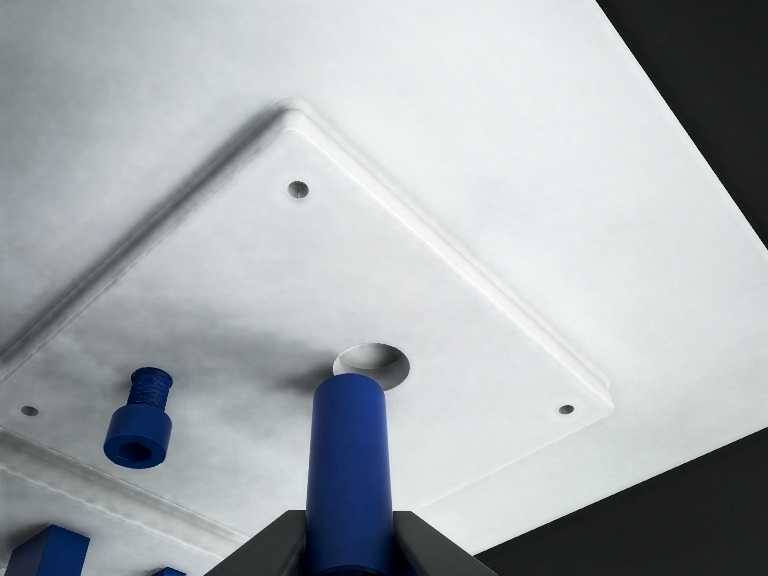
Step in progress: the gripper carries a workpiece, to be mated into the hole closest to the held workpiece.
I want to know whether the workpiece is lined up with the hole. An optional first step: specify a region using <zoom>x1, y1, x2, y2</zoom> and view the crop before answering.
<zoom>180, 256, 500, 576</zoom>
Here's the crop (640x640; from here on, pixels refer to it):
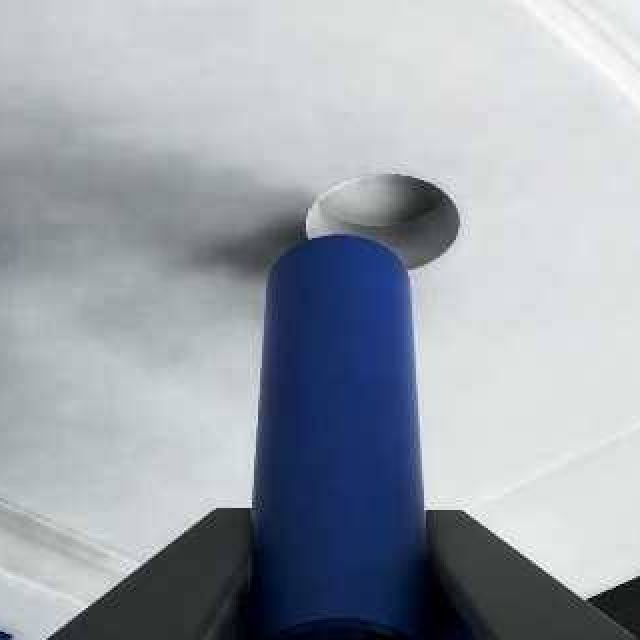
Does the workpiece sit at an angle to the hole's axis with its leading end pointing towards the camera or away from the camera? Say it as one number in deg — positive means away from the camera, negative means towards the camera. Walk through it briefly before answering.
Leading end at [338, 288]
30 mm back along its center line: [338, 502]
If it were straight, that would be at [342, 537]
The difference has a component of 30.2 px towards the camera
At about 5.43 px/mm, that's 30.2 / 5.43 = 5.6 mm
Its rear end leans asin(5.6 / 30) = 11° that way, so its leading end points away from the camera
So: 11
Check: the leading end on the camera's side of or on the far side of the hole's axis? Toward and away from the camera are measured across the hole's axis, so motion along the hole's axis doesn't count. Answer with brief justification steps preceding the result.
Leading end at [338, 288], hole at [382, 226]
Gap along the axis ≈ 6.5 mm
Pushed straight in, it lands at [338, 243]
Its miss has a component of 14.8 px away from the camera
Scale that way ≈ 5.7 px/mm
Offset = 14.8 / 5.7 = 2.6 mm
So: Far side
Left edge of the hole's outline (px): [306, 229]
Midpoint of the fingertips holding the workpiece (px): [354, 541]
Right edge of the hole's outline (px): [459, 224]
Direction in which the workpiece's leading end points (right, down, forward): [-0.04, -0.53, 0.84]
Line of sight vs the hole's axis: 50°
